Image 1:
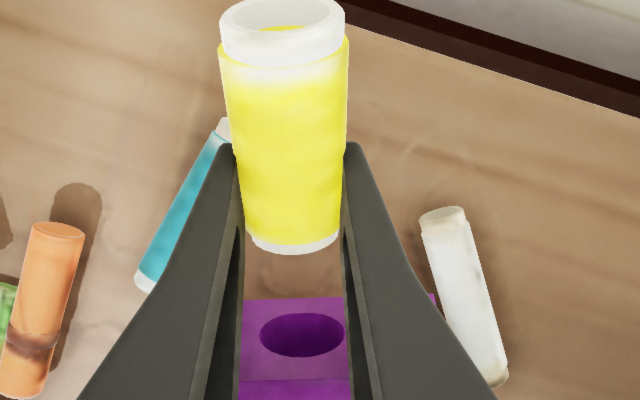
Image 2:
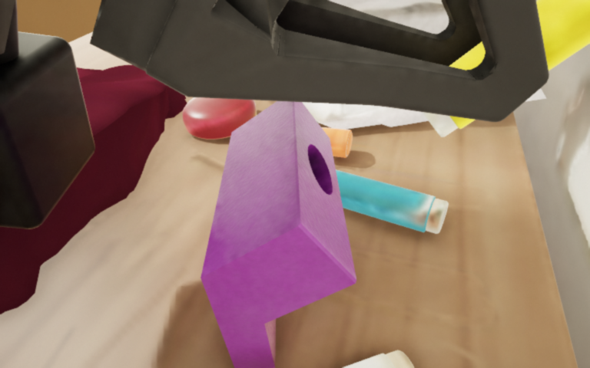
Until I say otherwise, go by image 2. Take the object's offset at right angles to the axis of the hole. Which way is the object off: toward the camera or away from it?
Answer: Away from the camera, 2 mm.
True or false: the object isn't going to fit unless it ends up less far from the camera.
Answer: True
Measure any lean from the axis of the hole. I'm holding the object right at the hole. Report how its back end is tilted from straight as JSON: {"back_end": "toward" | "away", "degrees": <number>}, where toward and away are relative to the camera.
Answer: {"back_end": "toward", "degrees": 5}
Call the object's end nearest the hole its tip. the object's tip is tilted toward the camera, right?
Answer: no
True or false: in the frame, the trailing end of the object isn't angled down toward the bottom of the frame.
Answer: True
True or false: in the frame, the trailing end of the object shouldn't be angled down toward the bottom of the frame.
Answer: False
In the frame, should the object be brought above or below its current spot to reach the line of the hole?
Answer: Above
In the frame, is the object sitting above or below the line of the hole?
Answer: Below
